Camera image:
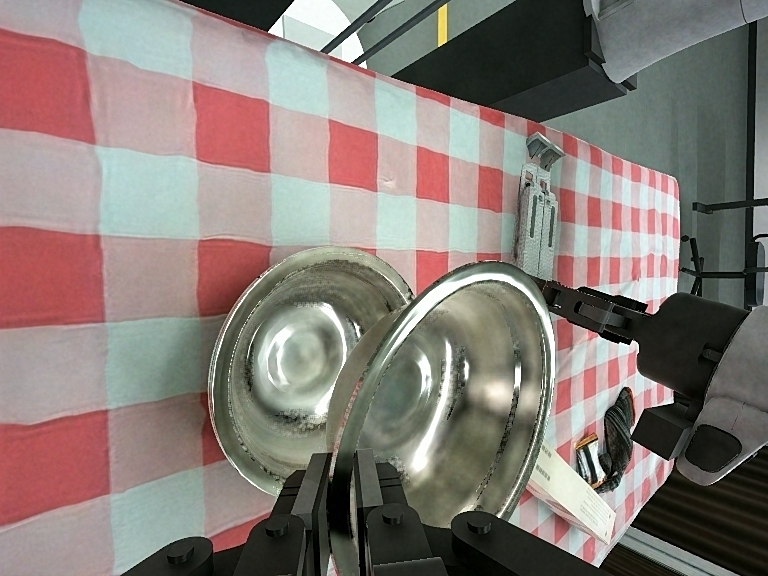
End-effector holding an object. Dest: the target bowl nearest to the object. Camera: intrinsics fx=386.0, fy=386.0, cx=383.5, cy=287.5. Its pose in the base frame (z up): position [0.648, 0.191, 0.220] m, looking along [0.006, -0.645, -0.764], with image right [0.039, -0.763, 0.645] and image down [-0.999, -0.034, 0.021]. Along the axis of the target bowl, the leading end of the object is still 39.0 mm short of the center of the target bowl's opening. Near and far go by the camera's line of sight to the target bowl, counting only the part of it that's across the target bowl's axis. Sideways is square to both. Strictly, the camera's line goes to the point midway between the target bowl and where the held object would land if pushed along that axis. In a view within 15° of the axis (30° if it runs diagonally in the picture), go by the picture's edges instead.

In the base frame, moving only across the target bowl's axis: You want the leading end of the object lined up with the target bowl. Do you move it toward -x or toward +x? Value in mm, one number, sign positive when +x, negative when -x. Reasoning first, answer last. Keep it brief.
Move toward the bottom of the picture ≈ -1.2 mm, along [-0.93, 0.36, 0.00]
Move further from the camera ≈ -6.5 mm, along [-0.36, -0.93, 0.00]
x: -1.2 × -0.93 + -6.5 × -0.36 = 3.5 mm
Final answer: 3.5
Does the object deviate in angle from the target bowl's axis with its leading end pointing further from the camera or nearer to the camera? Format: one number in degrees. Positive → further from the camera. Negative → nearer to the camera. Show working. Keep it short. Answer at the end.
If it were straight, the object would be seen about 45° from end-on
It's seen about 50° from end-on
Its tail end leans 50 - 45 = 5° further from the camera, so its leading end points nearer to the camera
Final answer: -5
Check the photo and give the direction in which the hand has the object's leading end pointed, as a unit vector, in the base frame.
[0.13, 0.04, -0.99]
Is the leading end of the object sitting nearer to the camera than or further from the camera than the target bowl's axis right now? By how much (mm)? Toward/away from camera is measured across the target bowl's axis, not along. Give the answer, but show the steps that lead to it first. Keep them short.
Leading end at (396, 393), target bowl at (340, 371)
Gap along the axis ≈ 39.0 mm
Pushed straight in, it lands at (348, 377)
Its miss has a component of 9.6 px further from the camera
Scale that way ≈ 1.47 px/mm
Offset = 9.6 / 1.47 = 6.5 mm
Final answer: further, 6.5 mm
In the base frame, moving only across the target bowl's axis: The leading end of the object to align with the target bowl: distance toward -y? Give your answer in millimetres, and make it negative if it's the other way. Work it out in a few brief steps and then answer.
Move toward the bottom of the picture ≈ -1.2 mm, along [-0.93, 0.36, 0.00]
Move further from the camera ≈ -6.5 mm, along [-0.36, -0.93, 0.00]
y: -1.2 × 0.36 + -6.5 × -0.93 = 5.6 mm
Final answer: -5.6
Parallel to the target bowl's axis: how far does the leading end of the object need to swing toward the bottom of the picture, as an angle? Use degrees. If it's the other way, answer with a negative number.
6
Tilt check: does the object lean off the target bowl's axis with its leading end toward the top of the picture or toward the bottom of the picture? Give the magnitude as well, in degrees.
up, 6°
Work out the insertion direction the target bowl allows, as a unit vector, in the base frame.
[0.00, 0.00, -1.00]
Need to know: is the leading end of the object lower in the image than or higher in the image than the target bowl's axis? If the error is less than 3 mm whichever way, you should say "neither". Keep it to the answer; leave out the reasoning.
neither
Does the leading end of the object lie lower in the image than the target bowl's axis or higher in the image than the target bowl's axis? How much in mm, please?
lower, 1.2 mm
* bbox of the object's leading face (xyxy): [332, 319, 445, 468]
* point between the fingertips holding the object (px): (342, 490)
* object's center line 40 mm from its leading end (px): (466, 428)
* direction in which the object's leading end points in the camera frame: [-0.66, -0.15, 0.73]
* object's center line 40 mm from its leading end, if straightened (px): (465, 416)
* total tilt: 8°
